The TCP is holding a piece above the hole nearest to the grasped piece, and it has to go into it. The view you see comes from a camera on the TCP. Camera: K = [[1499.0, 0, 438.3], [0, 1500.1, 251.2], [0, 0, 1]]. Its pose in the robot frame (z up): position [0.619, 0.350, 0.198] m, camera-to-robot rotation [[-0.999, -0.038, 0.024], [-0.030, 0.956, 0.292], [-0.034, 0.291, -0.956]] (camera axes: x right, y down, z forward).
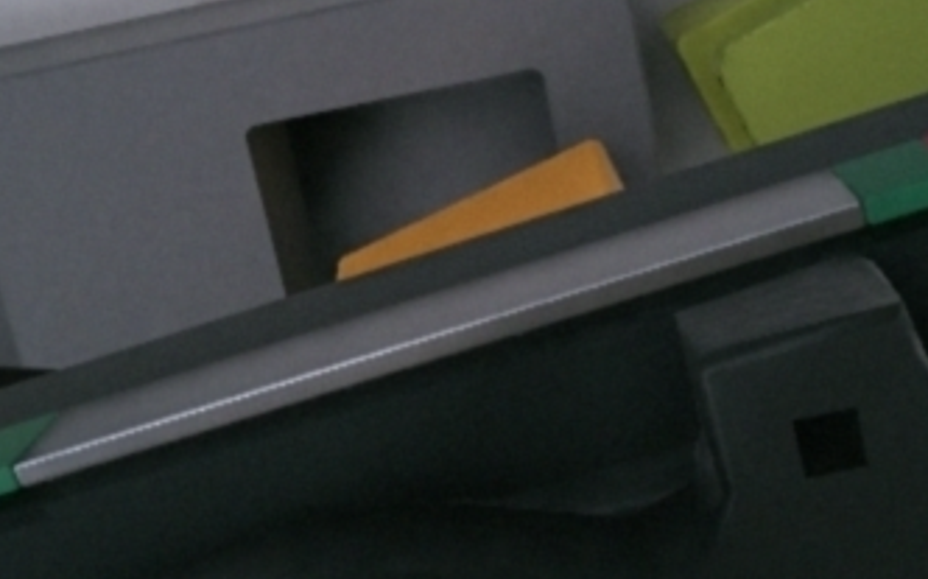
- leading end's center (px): (528, 316)
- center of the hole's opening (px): (423, 241)
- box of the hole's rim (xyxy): [242, 66, 597, 404]
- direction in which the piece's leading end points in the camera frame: [0.01, -0.40, 0.92]
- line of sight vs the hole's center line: 17°
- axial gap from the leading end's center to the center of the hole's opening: 4.4 mm
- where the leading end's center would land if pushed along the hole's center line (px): (527, 303)
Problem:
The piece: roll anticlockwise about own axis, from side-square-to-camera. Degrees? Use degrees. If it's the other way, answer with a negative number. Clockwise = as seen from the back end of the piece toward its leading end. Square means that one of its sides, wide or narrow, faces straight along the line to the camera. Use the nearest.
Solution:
20
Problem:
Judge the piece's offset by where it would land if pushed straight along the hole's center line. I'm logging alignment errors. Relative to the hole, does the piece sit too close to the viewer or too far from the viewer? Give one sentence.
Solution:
It sits too far from the viewer.
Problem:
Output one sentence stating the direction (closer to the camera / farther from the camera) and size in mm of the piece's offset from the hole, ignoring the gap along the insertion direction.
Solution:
The piece is 7.0 mm farther from the camera.
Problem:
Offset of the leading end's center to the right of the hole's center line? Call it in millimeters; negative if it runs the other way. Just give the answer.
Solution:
12.1
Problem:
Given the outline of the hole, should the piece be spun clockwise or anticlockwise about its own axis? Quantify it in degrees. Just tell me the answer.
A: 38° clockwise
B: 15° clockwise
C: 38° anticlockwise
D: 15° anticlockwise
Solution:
B
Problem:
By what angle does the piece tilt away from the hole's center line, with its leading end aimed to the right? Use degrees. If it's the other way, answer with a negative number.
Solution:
-2
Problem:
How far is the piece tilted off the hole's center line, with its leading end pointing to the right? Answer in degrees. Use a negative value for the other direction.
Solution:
-2
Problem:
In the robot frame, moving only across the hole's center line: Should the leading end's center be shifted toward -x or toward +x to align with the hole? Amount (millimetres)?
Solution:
12.1 mm +x
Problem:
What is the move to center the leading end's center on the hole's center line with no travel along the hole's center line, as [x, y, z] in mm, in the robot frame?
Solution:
[12.1, -6.9, 0.0]
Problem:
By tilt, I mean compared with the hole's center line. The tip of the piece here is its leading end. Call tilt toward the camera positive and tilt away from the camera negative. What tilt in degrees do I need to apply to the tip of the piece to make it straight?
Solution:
-6°
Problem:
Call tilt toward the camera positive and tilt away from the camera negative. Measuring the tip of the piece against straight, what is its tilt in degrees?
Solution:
+6°
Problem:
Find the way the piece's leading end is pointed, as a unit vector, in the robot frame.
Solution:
[0.03, -0.11, -0.99]
